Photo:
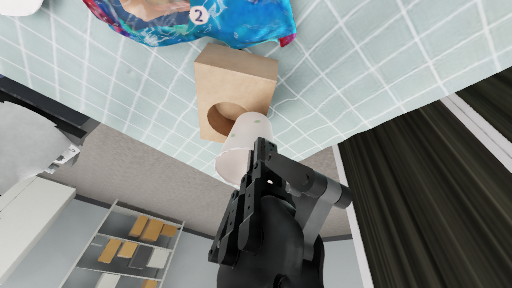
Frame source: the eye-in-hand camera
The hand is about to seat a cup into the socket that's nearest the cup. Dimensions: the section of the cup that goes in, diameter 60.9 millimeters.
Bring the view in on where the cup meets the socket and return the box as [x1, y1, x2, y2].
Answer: [190, 50, 330, 190]
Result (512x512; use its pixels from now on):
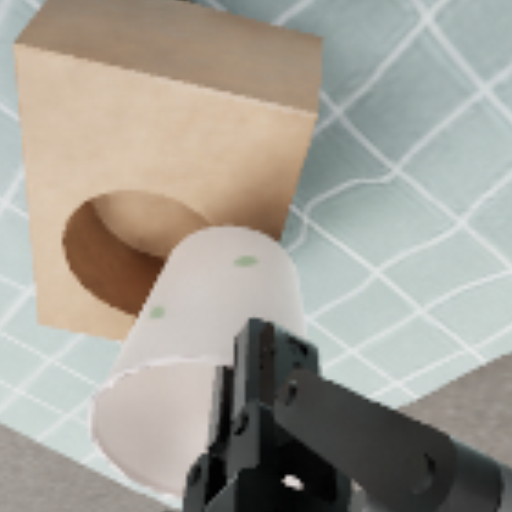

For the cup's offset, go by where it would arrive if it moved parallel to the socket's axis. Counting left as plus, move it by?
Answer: 33.5 mm

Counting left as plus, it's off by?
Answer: -33.5 mm

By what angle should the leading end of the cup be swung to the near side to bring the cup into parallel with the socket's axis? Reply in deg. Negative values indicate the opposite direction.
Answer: +4

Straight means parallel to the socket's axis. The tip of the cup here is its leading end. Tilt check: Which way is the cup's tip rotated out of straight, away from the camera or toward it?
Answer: The tip is rotated 4° away from the camera.
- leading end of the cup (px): [232, 278]
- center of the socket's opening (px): [147, 261]
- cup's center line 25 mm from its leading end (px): [225, 322]
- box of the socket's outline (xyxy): [62, 190, 230, 320]
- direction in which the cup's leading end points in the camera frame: [0.09, -0.71, 0.70]
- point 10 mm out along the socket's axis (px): [141, 279]
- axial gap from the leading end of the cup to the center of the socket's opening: 1.8 mm
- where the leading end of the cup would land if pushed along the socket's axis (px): [232, 275]
